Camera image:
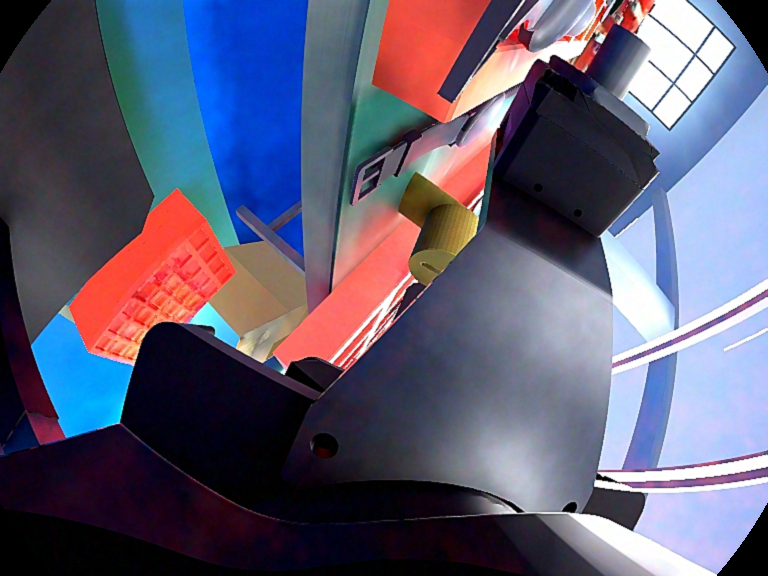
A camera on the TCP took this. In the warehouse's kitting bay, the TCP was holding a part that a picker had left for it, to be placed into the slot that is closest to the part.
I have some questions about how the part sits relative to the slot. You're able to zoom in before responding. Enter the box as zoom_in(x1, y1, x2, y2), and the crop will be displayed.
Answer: zoom_in(380, 230, 480, 330)
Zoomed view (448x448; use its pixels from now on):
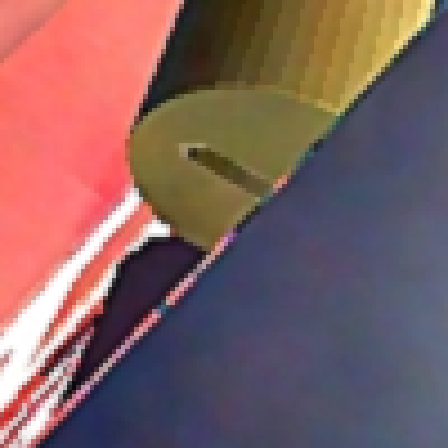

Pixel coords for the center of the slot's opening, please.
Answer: (269, 192)

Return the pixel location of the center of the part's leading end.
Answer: (208, 257)

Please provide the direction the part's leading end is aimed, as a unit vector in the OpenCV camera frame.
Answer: [0.33, -0.79, 0.52]

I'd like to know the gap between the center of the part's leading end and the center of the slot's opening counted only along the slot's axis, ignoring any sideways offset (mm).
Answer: 7.9 mm

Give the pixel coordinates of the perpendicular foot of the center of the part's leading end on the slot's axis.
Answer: (252, 244)

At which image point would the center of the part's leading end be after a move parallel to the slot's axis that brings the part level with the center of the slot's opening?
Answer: (225, 207)

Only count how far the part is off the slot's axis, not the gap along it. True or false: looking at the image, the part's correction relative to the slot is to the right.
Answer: True

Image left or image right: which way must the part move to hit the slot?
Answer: Image right

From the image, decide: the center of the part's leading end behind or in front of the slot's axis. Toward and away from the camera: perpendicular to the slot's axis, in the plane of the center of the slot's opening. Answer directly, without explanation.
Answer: behind

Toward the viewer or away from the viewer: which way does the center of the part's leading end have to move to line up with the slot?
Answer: toward
